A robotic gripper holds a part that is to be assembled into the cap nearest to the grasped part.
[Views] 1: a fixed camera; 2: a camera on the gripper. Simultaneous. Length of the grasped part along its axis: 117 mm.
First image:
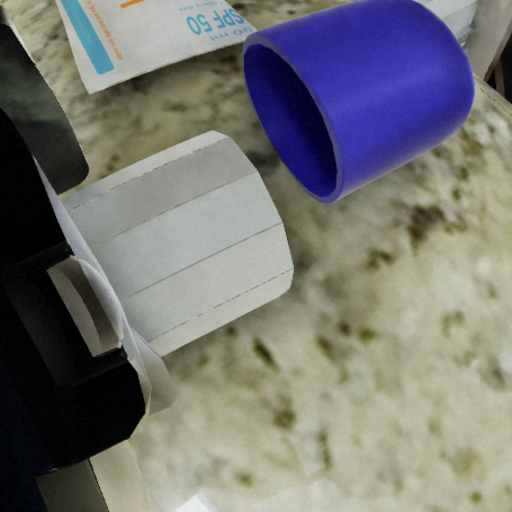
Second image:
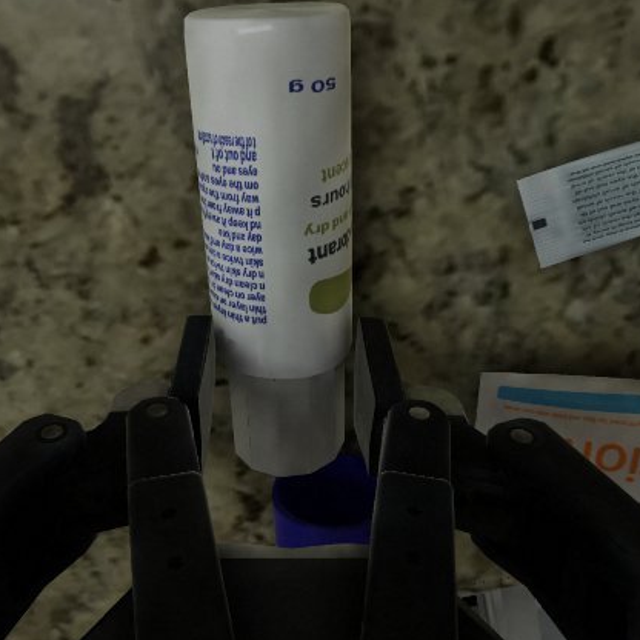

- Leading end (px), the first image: (246, 212)
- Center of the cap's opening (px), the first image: (287, 121)
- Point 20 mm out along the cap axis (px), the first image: (197, 165)
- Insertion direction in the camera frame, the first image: [0.88, -0.48, -0.04]
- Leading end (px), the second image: (288, 436)
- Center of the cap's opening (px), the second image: (333, 487)
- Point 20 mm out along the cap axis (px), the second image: (332, 429)
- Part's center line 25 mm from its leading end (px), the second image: (285, 365)
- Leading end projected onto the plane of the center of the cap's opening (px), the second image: (290, 484)
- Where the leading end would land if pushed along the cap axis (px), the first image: (323, 174)

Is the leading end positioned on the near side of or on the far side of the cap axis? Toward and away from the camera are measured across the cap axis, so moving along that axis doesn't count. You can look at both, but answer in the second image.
Far side

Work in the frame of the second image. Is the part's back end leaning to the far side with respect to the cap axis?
No

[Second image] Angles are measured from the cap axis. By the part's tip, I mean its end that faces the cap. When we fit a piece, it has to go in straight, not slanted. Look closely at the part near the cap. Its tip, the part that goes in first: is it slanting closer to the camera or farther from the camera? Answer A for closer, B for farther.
B

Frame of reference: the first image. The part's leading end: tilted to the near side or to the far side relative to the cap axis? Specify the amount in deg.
7° to the far side

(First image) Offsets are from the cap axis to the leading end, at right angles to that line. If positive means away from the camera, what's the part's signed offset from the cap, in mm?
-4.7 mm
